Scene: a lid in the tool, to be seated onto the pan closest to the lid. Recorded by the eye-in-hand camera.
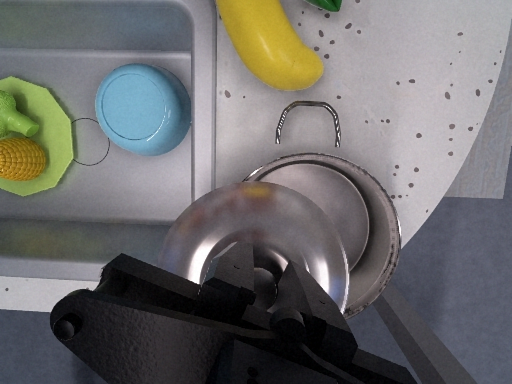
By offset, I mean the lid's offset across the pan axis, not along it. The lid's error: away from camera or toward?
Away from the camera.
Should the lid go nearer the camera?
Yes
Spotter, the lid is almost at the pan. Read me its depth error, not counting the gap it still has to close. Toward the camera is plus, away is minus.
-11.2 mm
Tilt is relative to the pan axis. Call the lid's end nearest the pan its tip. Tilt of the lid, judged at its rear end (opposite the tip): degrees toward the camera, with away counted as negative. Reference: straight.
11.1°
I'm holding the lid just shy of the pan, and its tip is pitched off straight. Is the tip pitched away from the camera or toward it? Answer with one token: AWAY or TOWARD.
AWAY
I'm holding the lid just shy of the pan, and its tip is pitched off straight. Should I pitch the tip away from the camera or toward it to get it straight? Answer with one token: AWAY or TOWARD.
TOWARD
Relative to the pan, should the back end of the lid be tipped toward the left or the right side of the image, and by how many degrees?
Toward the left side, 7.3 degrees
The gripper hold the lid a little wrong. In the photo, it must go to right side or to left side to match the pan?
Right side
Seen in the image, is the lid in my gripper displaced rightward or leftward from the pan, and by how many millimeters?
Leftward, 29.2 mm
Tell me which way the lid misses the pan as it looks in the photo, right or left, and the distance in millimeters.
Left, 29.2 millimeters
